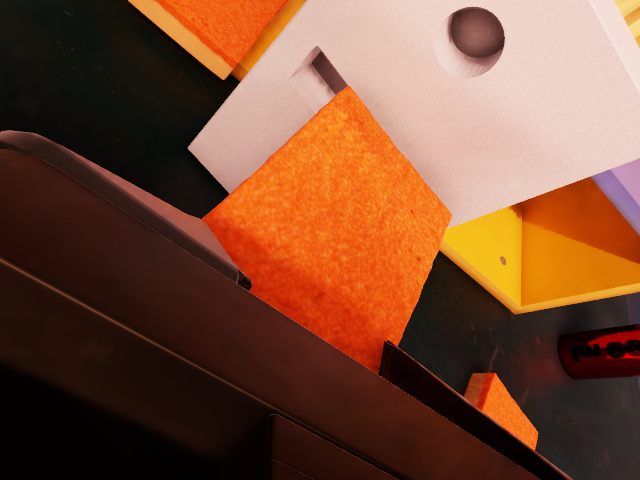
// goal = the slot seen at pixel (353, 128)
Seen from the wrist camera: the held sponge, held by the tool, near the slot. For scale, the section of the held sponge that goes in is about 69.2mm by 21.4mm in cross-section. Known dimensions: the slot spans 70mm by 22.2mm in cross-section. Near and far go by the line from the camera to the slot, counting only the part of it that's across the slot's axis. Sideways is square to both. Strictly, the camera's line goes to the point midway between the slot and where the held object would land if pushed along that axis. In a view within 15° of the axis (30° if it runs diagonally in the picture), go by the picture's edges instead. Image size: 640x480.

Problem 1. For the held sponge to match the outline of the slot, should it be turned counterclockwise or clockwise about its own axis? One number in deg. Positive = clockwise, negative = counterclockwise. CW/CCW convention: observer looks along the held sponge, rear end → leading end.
+1
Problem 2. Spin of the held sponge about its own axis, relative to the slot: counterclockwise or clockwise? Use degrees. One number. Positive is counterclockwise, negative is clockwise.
+1
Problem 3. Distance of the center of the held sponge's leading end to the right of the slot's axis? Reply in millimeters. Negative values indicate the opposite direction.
+20.8
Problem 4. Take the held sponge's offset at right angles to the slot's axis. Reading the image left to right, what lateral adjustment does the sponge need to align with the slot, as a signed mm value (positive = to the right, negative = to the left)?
-20.8 mm
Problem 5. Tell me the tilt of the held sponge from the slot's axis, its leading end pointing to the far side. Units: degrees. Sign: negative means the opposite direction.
+1
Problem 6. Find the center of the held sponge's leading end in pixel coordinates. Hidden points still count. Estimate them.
(386,164)
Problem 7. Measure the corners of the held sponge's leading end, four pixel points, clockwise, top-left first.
(318,112), (351,83), (455,215), (416,231)
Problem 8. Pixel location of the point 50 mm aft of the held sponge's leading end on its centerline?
(335,237)
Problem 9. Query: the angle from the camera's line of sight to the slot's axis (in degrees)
36°
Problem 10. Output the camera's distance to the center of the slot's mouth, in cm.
18.4 cm
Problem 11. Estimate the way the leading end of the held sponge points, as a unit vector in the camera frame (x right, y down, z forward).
[0.46, -0.62, 0.64]
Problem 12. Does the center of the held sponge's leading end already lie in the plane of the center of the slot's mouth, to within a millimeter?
No
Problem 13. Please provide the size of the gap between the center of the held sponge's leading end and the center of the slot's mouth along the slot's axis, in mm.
9.2 mm
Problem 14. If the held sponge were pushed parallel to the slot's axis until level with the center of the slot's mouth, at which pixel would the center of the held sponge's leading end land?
(394,153)
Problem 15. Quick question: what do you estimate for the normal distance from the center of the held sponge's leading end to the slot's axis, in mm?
21.1 mm
